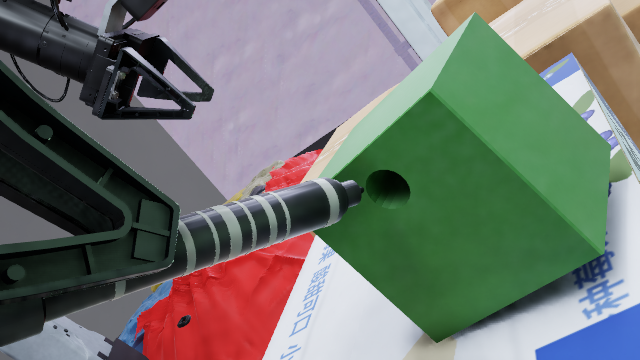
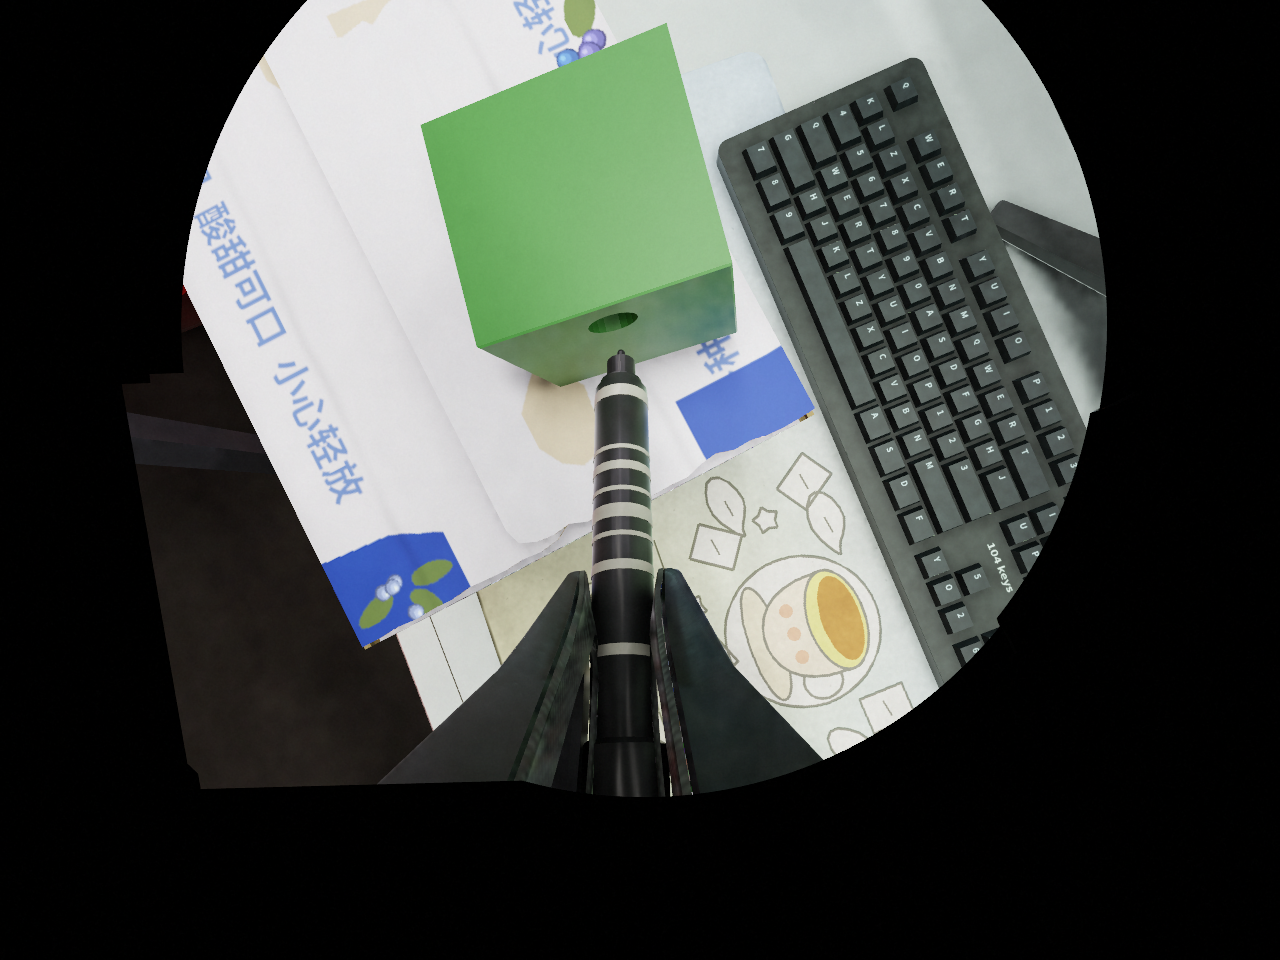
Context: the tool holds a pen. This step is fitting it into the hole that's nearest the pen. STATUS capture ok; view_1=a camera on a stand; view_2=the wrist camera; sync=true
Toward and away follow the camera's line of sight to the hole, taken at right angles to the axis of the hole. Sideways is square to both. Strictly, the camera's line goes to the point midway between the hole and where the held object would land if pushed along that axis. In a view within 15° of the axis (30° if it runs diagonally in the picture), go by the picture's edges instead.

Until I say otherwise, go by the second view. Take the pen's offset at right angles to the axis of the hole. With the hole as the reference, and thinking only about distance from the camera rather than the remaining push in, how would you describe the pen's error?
Closer to the camera than the target

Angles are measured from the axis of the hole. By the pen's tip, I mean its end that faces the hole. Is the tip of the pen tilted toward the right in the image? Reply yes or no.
yes

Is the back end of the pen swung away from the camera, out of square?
No

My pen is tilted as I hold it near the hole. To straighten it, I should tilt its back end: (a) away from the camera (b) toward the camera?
a

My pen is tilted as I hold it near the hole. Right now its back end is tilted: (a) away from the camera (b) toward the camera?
b
